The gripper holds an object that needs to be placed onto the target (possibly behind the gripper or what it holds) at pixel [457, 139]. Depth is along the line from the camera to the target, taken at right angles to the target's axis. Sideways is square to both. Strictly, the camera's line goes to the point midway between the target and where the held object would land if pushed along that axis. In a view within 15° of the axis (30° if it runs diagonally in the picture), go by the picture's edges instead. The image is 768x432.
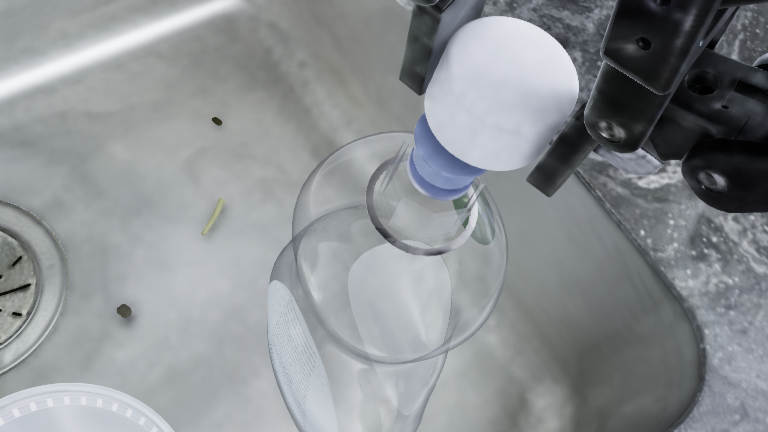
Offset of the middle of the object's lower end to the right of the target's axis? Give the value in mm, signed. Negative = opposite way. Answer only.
3.5
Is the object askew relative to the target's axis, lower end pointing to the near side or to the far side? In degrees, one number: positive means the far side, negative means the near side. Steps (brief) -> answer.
If it were straight, the object would be seen about 39° from end-on
It's seen about 40° from end-on
Its rear end leans 40 - 39 = 1° to the far side, so its lower end points to the near side
Final answer: -1
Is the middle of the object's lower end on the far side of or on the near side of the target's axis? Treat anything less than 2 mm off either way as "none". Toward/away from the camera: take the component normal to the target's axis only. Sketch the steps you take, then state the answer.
Lower end at (488, 113), target at (457, 139)
Gap along the axis ≈ 1.7 mm
Pushed straight on, it lands at (485, 117)
Its miss has a component of 32.7 px to the far side
Scale that way ≈ 3.34 px/mm
Offset = 32.7 / 3.34 = 9.8 mm
Final answer: Far side
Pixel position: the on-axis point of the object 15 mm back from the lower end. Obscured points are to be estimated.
(510, 76)
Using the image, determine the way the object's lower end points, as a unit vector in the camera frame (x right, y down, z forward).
[-0.20, 0.44, 0.88]
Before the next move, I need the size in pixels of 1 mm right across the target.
4.2
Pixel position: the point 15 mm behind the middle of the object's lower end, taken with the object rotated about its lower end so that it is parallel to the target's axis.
(509, 76)
